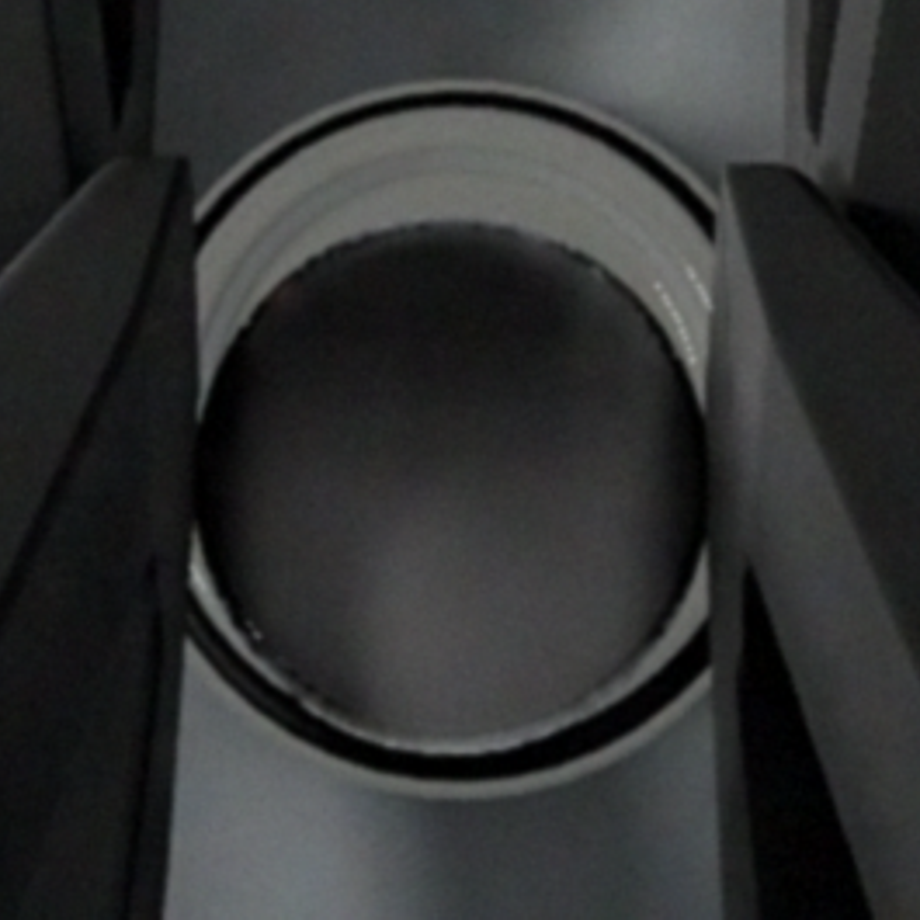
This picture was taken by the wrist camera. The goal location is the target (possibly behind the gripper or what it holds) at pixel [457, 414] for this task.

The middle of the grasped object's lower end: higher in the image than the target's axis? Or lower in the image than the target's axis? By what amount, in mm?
lower, 2.8 mm

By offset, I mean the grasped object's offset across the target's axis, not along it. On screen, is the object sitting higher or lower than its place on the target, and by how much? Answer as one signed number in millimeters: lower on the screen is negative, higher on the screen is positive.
-2.8 mm

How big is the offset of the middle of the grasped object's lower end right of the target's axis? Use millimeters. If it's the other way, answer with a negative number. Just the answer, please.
-0.2

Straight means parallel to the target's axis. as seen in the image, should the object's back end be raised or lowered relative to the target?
it should be lowered.

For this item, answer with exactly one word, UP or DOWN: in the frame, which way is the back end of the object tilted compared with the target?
UP

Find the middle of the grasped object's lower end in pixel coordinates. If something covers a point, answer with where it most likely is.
[451, 482]

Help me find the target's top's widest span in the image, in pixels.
645 px

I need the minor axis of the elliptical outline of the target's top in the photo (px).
618 px

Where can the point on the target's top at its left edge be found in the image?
[145, 414]

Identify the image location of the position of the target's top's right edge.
[770, 414]

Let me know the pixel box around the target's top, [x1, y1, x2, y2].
[149, 104, 768, 746]

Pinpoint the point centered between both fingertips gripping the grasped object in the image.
[454, 287]

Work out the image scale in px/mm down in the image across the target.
25.5

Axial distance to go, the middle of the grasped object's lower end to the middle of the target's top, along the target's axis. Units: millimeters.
Can't tell exactly from nearly end-on: probably 0 to 6 mm. A side view would help.

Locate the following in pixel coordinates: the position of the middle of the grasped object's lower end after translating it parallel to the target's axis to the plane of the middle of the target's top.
[452, 486]
